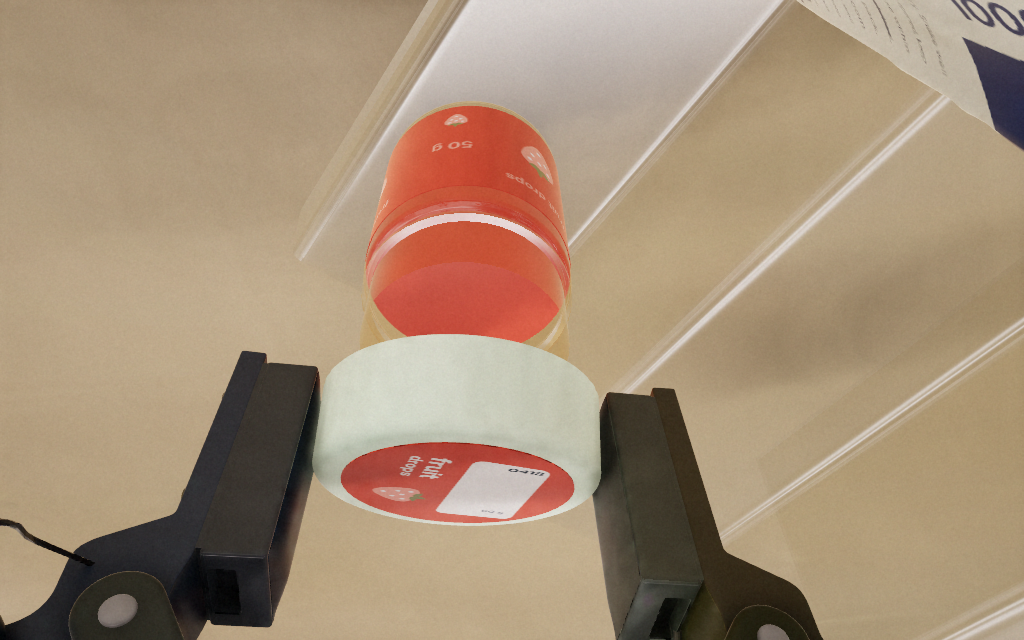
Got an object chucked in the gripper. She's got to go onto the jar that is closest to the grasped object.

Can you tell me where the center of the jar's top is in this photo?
(465, 349)
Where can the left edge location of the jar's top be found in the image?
(358, 343)
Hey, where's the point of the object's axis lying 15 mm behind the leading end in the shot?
(458, 472)
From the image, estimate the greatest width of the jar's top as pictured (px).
210 px
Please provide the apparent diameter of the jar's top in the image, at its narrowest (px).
160 px
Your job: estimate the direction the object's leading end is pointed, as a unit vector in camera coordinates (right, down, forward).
[0.02, -0.85, 0.53]
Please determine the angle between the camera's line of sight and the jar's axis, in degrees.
40°
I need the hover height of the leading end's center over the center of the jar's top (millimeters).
19 mm
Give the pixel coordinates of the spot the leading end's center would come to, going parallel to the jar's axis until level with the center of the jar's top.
(466, 341)
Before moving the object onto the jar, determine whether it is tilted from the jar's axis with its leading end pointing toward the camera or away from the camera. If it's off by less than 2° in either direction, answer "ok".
Toward
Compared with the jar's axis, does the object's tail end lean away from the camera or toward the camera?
Away
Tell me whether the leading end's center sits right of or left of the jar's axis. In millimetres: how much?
0 mm
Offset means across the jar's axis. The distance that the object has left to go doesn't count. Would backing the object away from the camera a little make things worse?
No
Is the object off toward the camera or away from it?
toward
